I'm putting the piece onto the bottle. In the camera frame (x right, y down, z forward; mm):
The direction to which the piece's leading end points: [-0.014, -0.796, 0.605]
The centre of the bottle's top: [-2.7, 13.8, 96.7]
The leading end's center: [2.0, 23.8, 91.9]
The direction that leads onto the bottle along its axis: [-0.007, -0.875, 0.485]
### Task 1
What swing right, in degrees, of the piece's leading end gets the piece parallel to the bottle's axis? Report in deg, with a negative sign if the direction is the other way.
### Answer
0
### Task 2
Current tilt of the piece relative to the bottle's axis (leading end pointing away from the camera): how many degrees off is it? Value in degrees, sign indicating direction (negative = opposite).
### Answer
8
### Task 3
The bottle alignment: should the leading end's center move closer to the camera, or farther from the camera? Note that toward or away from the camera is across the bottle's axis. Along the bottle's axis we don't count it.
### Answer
closer
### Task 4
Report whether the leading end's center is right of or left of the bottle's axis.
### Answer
right
